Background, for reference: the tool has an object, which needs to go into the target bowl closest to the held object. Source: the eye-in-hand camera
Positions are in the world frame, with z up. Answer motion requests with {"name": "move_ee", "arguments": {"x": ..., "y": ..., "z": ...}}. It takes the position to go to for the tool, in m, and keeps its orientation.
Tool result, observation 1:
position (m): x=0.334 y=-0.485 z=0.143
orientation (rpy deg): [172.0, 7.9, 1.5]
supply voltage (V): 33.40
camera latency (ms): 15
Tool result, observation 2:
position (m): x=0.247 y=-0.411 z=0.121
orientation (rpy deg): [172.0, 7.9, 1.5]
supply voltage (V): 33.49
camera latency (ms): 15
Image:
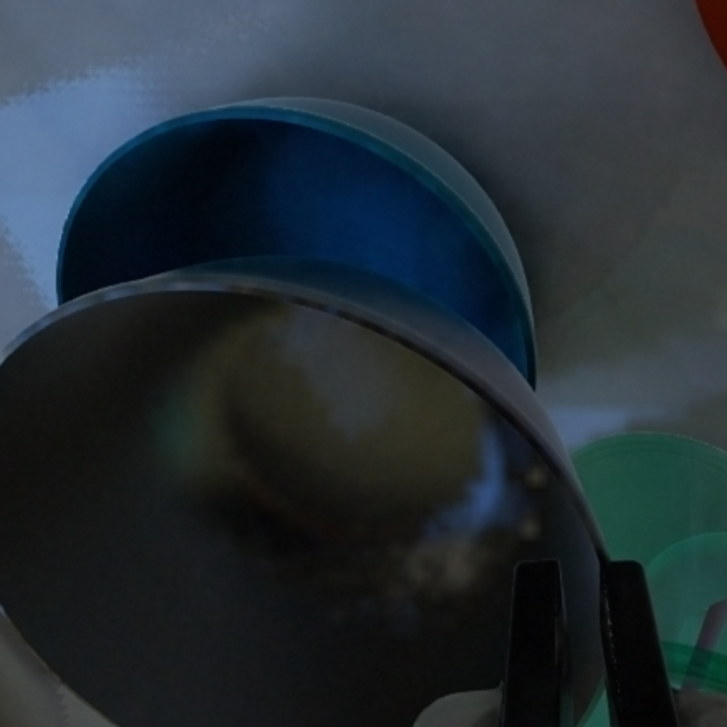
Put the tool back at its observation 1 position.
{"name": "move_ee", "arguments": {"x": 0.334, "y": -0.485, "z": 0.143}}
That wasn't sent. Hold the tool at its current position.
{"name": "move_ee", "arguments": {"x": 0.247, "y": -0.411, "z": 0.121}}
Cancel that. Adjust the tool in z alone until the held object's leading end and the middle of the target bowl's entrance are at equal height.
{"name": "move_ee", "arguments": {"x": 0.247, "y": -0.411, "z": 0.118}}
